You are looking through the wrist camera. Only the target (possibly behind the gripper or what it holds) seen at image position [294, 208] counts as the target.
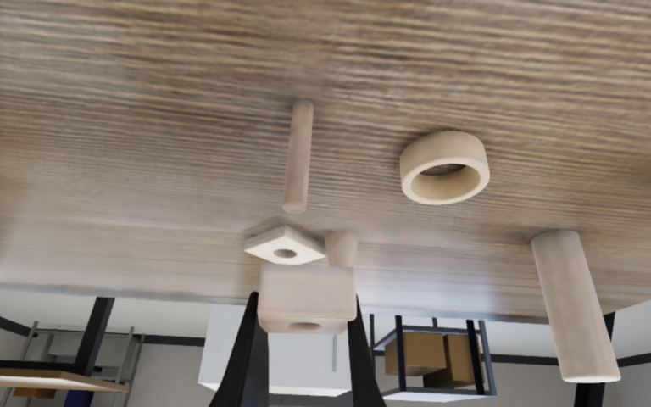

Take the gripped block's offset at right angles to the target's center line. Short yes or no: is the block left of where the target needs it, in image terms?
No
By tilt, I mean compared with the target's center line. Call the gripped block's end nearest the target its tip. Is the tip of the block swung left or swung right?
It's swung left.
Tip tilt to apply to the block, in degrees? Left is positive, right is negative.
-2°
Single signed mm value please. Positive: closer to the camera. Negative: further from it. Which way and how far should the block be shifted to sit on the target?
6
